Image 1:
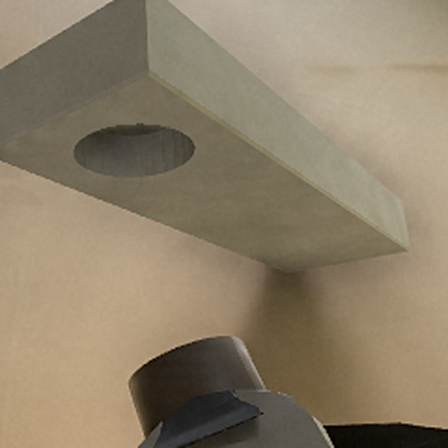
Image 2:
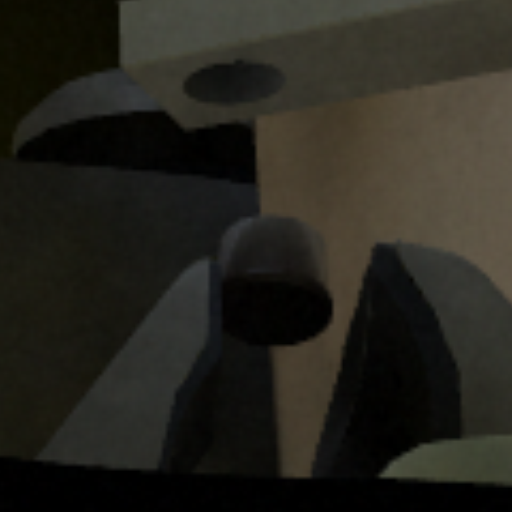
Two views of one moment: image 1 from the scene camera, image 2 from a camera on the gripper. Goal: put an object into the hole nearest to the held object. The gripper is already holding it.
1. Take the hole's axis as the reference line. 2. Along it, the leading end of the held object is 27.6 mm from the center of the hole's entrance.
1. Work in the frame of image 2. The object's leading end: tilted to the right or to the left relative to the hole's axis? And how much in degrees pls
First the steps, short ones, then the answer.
Leading end at (273, 248)
10 mm back along its center line: (271, 308)
If it were straight, that would be at (279, 319)
The difference has a component of 7.9 px to the left
At about 7.44 px/mm, that's 7.9 / 7.44 = 1.1 mm
Its tail end leans asin(1.1 / 10) = 6° that way, so its leading end points to the right
=> right, 6°
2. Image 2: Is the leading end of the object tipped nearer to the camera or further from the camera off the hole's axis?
further
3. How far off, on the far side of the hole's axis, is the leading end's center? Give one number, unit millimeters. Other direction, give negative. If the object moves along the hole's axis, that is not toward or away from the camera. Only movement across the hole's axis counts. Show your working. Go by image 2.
Image 2: leading end at (273, 248), hole at (234, 84)
Image 1: leading end at (185, 365), hole at (133, 153)
Let g be the gap along the axis, d the offset away from image 2's camera, and s the offset to the right in image 2
s ≈ 3.7 mm
In image 2 it looks 23.3 mm out along the axis: 0.91 g + 0.41 d = 23.3
In image 1 it looks 5.5 mm across the axis (right is positive): -0.92 d + 0.39 s = 5.5
Solving: g = 27.6 mm, d = -4.4 mm
=> -4.4
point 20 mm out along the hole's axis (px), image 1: (138, 302)
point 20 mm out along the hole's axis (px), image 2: (244, 208)
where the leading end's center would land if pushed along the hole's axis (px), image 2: (257, 70)
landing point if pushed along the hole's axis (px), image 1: (174, 157)
